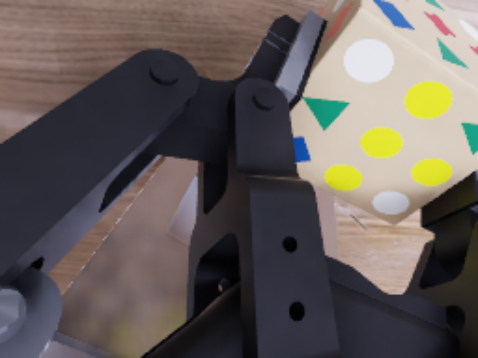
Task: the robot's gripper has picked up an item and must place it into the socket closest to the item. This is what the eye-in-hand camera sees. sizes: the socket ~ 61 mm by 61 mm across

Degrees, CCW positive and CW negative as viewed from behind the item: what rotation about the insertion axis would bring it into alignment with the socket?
-3°
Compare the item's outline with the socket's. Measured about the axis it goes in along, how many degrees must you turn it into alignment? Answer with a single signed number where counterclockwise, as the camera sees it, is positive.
-3 degrees
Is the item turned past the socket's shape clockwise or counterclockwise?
counterclockwise
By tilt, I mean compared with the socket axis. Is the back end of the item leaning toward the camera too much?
Yes
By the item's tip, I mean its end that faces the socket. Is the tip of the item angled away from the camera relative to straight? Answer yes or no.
yes
